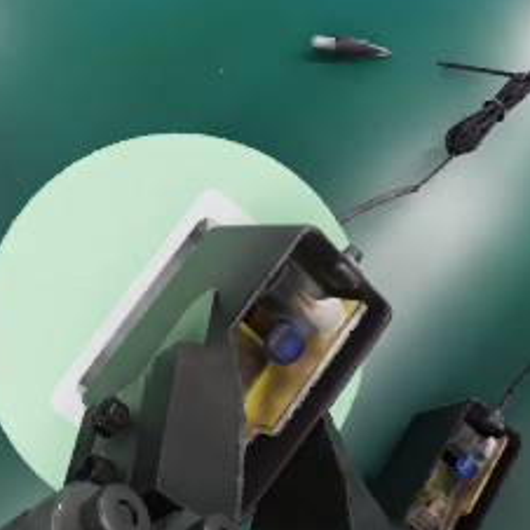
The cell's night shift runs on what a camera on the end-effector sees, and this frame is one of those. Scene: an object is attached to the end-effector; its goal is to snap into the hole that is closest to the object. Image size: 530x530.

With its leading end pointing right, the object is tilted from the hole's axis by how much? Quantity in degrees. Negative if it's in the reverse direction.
-9
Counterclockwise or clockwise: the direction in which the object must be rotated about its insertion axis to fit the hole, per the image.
counterclockwise
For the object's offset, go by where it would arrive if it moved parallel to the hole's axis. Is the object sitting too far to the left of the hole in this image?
Yes
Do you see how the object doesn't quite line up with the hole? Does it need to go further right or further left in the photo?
It needs to go further right.
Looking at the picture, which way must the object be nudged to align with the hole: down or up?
Up
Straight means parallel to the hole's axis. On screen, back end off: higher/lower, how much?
Lower, 2°
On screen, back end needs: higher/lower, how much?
Higher, 2°
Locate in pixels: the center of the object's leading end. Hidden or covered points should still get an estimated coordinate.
(188,344)
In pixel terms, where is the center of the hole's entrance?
(185,336)
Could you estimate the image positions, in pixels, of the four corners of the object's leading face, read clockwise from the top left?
(214,220), (291,294), (164,465), (75,400)
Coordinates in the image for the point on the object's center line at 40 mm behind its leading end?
(277,378)
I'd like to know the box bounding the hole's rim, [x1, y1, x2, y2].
[71, 212, 293, 457]
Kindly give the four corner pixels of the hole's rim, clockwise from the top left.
(205,212), (293,285), (167,457), (71,390)
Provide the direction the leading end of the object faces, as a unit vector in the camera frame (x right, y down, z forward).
[-0.40, -0.17, 0.90]
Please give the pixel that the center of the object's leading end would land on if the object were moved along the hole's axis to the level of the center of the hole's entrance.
(179,340)
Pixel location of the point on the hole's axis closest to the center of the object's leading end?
(194,340)
